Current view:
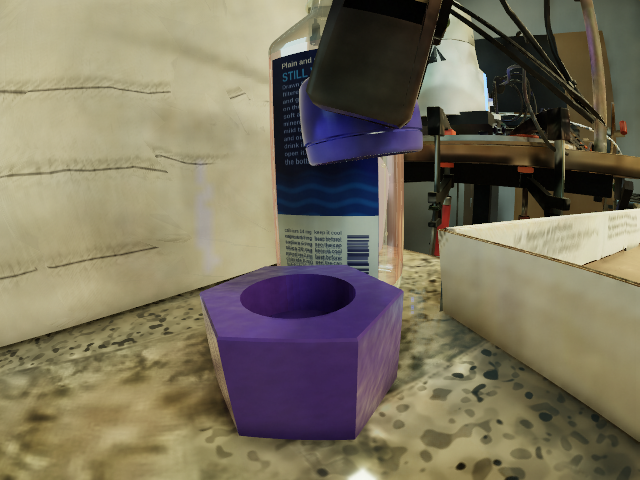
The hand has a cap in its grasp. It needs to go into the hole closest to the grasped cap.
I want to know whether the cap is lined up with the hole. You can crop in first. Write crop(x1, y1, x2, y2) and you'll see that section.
crop(190, 60, 560, 430)
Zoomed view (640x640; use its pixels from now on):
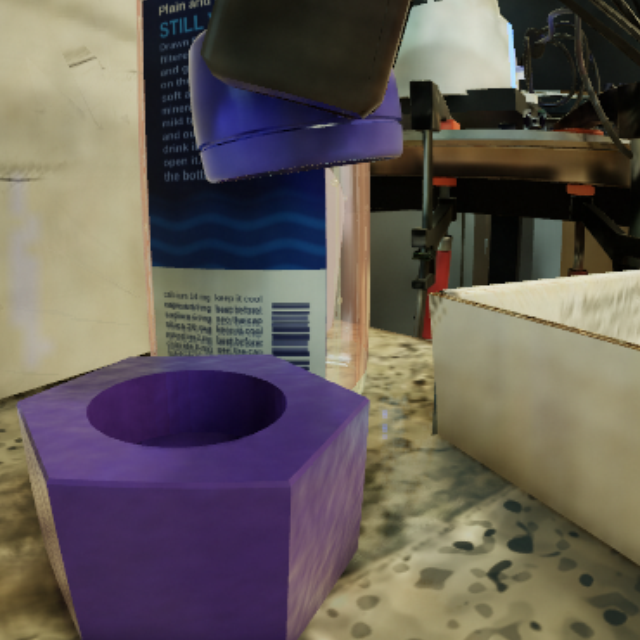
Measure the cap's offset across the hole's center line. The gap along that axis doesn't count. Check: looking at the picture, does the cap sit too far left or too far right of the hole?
Too far right
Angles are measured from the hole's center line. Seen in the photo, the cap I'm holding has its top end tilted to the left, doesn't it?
Yes
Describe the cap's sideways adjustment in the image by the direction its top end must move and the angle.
Right, 7.0°
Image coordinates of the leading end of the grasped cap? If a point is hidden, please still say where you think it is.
(305, 168)
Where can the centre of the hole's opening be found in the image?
(186, 402)
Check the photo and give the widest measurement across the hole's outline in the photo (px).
200 px
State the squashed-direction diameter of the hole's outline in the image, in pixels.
77 px
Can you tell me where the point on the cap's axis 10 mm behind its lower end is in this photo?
(295, 103)
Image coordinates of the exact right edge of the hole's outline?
(286, 399)
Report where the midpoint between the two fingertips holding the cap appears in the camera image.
(309, 117)
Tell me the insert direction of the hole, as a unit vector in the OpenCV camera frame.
[0.03, 0.98, 0.22]
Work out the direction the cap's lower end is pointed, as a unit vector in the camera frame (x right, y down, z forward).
[0.16, 0.97, 0.21]
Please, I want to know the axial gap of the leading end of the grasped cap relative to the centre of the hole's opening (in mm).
36 mm
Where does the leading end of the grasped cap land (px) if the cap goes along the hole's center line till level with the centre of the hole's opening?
(306, 398)
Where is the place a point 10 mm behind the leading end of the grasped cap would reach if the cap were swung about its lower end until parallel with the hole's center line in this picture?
(303, 103)
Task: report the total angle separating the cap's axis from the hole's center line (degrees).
7.0°
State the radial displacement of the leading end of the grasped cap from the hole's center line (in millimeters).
20 mm
